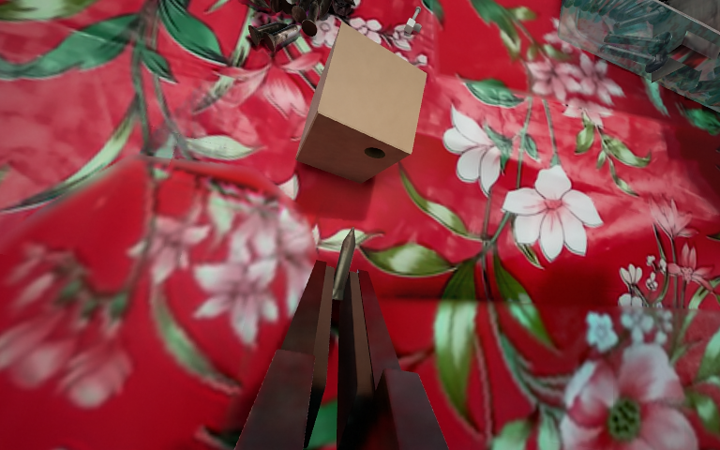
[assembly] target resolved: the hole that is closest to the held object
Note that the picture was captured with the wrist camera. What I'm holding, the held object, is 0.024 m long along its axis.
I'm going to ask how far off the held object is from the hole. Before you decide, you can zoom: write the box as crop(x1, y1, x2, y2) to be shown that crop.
crop(210, 50, 480, 320)
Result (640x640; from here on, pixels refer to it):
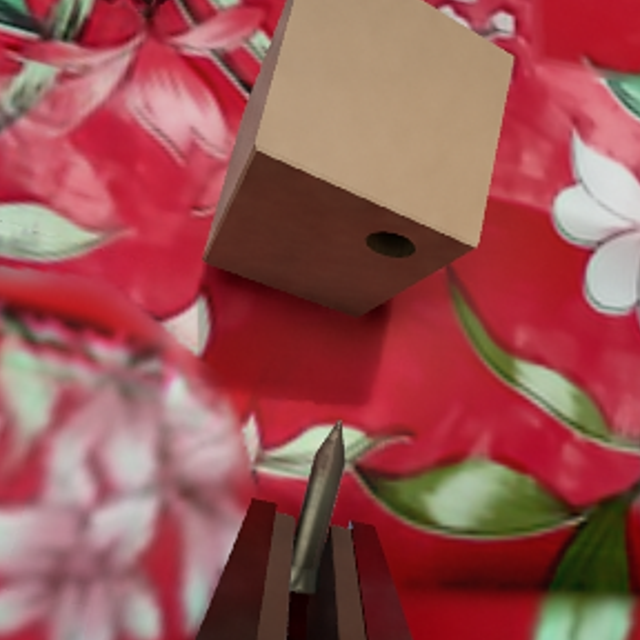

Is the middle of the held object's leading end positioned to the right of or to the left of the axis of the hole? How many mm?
1.7 mm left

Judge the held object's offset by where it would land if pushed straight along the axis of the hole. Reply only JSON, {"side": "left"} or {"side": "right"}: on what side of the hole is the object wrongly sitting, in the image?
{"side": "left"}

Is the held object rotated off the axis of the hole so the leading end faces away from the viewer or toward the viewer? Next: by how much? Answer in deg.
13° toward

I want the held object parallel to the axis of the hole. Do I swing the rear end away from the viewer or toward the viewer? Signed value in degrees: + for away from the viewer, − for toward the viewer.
-13
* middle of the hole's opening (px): (390, 245)
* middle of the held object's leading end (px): (339, 420)
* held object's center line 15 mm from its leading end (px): (314, 521)
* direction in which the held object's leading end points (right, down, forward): [0.25, -0.97, -0.05]
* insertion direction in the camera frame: [0.21, -0.96, 0.17]
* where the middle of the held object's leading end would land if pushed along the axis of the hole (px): (379, 244)
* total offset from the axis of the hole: 1.7 mm
